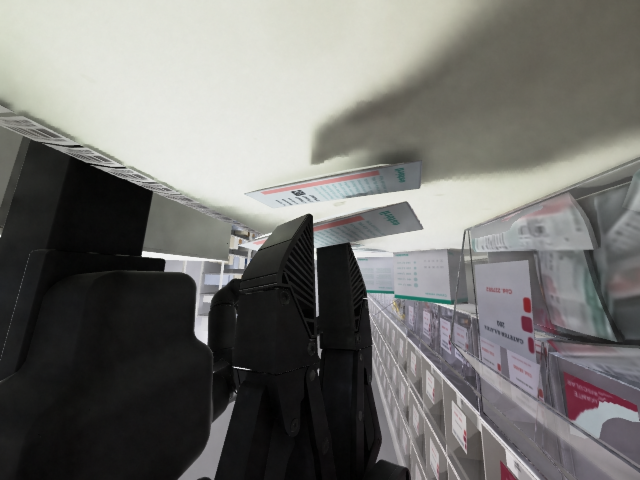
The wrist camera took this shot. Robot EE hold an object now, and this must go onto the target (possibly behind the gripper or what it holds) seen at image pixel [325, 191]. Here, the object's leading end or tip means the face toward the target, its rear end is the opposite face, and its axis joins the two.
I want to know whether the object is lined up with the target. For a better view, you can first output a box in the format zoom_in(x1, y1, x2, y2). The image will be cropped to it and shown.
zoom_in(170, 30, 530, 390)
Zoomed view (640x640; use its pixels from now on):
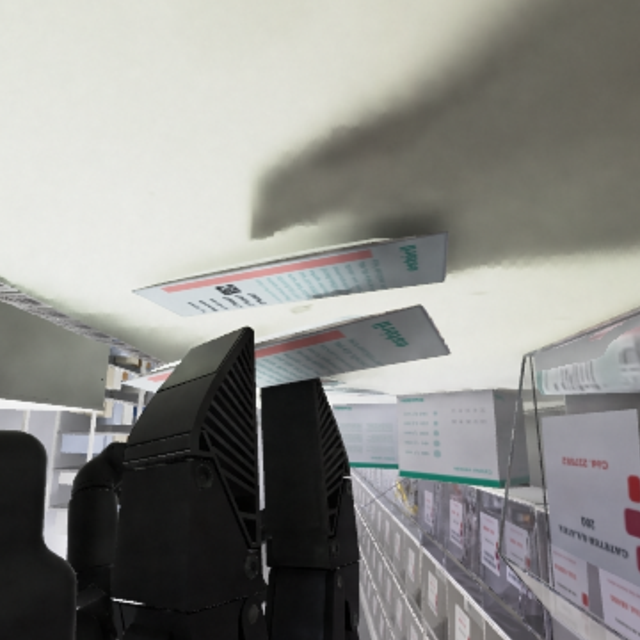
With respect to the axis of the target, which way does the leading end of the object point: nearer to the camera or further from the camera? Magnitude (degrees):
9.0 deg further
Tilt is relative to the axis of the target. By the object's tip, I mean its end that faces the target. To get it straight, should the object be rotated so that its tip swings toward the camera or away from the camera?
Toward the camera
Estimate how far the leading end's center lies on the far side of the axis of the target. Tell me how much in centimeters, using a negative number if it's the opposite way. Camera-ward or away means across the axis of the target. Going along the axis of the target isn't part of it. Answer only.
-0.5
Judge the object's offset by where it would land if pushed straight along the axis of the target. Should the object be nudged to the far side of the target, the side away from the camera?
Yes
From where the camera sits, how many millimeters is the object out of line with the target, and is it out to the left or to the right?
6 mm, to the left
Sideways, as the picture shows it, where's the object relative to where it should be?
Too far left
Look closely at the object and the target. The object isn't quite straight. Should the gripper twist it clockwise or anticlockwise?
clockwise
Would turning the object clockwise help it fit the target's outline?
Yes.
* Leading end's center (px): (260, 351)
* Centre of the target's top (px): (276, 287)
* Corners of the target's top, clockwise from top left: (128, 291), (450, 230), (446, 282), (183, 317)
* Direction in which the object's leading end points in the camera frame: [0.03, -0.95, 0.32]
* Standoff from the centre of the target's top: 2.8 cm
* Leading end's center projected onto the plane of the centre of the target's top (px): (262, 281)
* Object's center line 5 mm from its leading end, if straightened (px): (259, 363)
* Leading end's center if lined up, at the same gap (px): (274, 354)
